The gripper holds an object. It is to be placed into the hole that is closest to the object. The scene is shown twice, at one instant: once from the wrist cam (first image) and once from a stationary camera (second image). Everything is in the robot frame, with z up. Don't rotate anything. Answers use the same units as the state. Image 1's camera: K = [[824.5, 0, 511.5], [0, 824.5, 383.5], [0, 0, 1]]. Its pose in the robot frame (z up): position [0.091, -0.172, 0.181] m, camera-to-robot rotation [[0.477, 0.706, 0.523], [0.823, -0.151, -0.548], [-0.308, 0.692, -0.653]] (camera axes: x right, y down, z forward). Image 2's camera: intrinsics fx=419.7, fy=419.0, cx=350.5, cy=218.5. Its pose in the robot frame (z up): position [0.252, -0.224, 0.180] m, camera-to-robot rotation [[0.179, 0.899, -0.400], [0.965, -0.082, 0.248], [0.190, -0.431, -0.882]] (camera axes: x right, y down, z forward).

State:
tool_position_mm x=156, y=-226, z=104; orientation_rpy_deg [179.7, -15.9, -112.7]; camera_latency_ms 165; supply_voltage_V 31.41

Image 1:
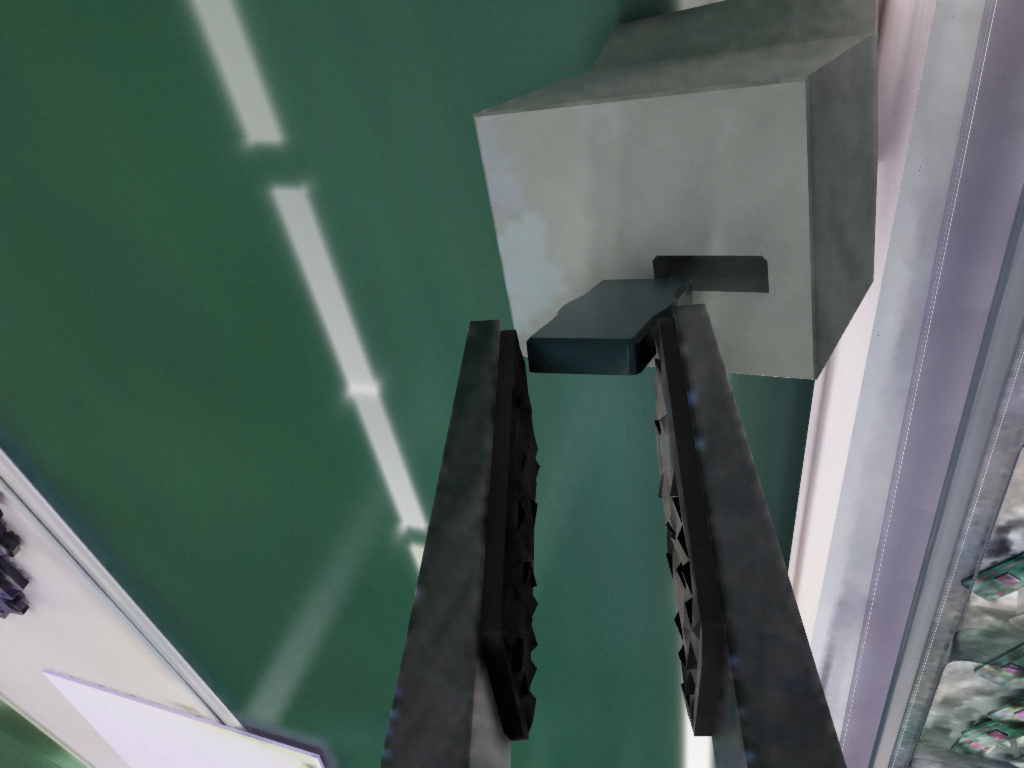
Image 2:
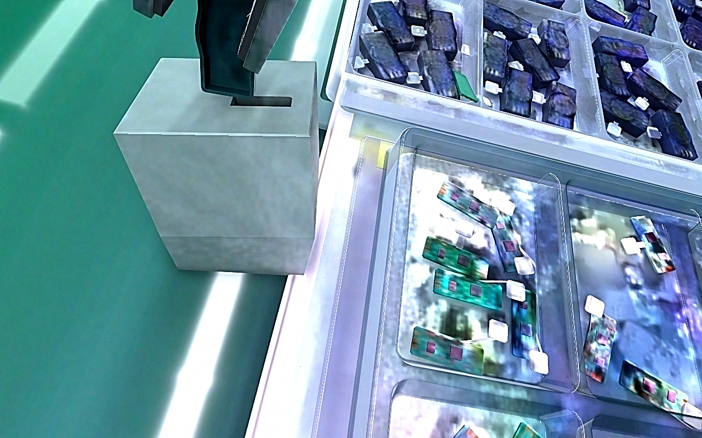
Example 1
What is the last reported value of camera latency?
165 ms
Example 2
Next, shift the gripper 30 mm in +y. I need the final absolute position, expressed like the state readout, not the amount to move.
x=156, y=-196, z=104
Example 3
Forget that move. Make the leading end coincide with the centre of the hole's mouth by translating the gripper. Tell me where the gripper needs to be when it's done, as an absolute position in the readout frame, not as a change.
x=157, y=-216, z=101
